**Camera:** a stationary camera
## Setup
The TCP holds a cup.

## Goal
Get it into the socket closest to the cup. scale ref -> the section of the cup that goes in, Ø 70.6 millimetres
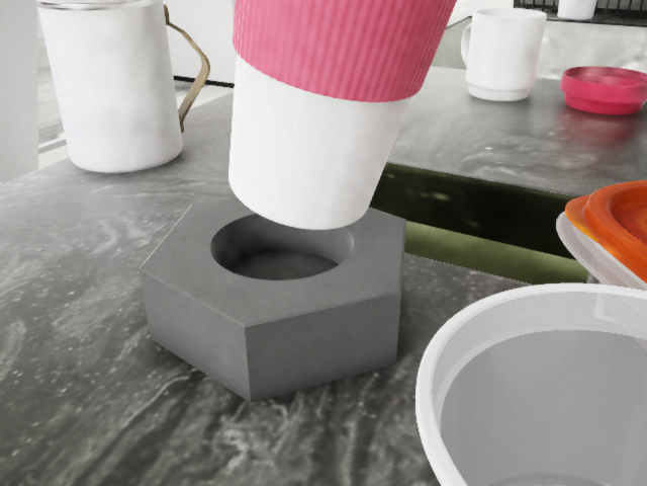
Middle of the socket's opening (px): [282, 241]
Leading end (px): [299, 189]
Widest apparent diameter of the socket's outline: 143 px
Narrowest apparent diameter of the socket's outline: 70 px
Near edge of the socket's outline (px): [282, 280]
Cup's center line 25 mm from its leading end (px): [310, 142]
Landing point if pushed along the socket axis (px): [300, 242]
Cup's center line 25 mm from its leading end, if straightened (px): [298, 138]

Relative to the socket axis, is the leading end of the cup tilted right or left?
Left

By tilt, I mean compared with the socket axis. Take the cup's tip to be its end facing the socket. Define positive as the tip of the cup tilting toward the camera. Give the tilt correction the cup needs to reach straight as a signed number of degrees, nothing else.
8.1

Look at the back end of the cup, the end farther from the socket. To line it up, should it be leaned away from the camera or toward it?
Away
